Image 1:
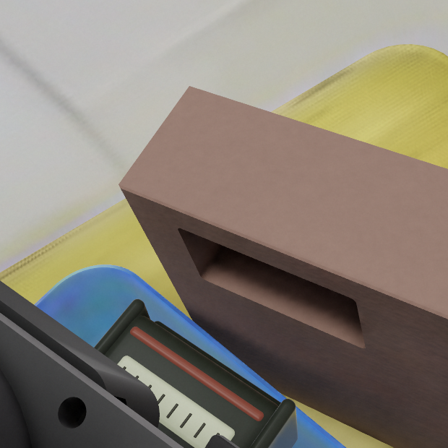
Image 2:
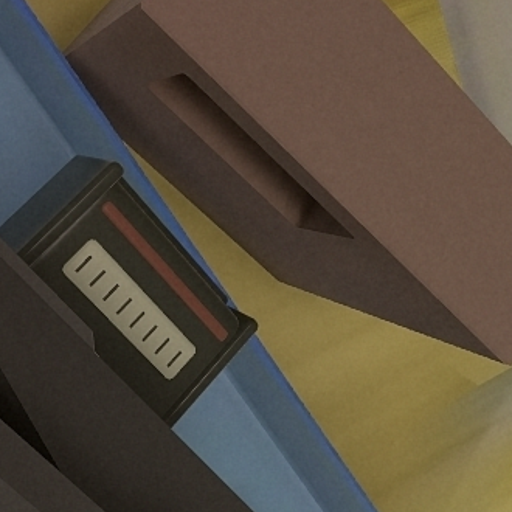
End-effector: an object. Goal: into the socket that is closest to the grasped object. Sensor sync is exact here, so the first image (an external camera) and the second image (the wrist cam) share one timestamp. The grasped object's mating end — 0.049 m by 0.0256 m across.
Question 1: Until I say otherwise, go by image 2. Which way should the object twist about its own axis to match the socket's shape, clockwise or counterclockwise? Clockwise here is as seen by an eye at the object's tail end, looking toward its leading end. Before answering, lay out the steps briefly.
Across its leading end, its midline runs from [100, 152] to [236, 308]
Matched to the socket, that would run from [96, 152] to [242, 310]
So it's rolled about 7° clockwise
Answer: counterclockwise

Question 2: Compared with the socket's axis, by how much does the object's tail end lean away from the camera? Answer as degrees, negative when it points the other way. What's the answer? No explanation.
-4

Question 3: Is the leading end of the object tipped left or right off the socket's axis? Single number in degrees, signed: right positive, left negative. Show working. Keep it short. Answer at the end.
Leading end at [172, 234]
20 mm back along its center line: [106, 302]
If it were straight, that would be at [112, 308]
The difference has a component of 8.0 px left
At about 4.78 px/mm, that's 8.0 / 4.78 = 1.7 mm
Its tail end leans asin(1.7 / 20) = 5° that way, so its leading end points right
Answer: 5

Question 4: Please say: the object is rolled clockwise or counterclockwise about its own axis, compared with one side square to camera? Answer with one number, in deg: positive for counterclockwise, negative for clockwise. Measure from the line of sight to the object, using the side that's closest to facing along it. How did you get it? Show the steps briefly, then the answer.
Across its leading end, its midline runs from [100, 152] to [236, 308]
Square to the camera, that would run from [92, 157] to [252, 312]
So it's rolled about 24° clockwise
Answer: -24
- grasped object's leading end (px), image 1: [220, 363]
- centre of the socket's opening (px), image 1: [271, 288]
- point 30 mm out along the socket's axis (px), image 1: [213, 387]
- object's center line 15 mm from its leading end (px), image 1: [184, 411]
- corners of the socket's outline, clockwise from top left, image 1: [176, 226], [355, 300], [365, 350], [201, 278]
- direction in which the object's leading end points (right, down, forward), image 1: [0.59, -0.70, 0.41]
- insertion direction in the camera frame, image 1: [0.50, -0.76, 0.42]
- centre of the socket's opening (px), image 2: [246, 159]
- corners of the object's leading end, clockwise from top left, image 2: [82, 149], [122, 156], [264, 322], [211, 295]
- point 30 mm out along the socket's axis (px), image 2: [161, 265]
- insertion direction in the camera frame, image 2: [0.62, -0.76, 0.22]
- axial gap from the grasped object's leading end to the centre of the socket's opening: 23.4 mm
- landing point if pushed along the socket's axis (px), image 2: [238, 153]
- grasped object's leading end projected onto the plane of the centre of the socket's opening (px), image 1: [265, 287]
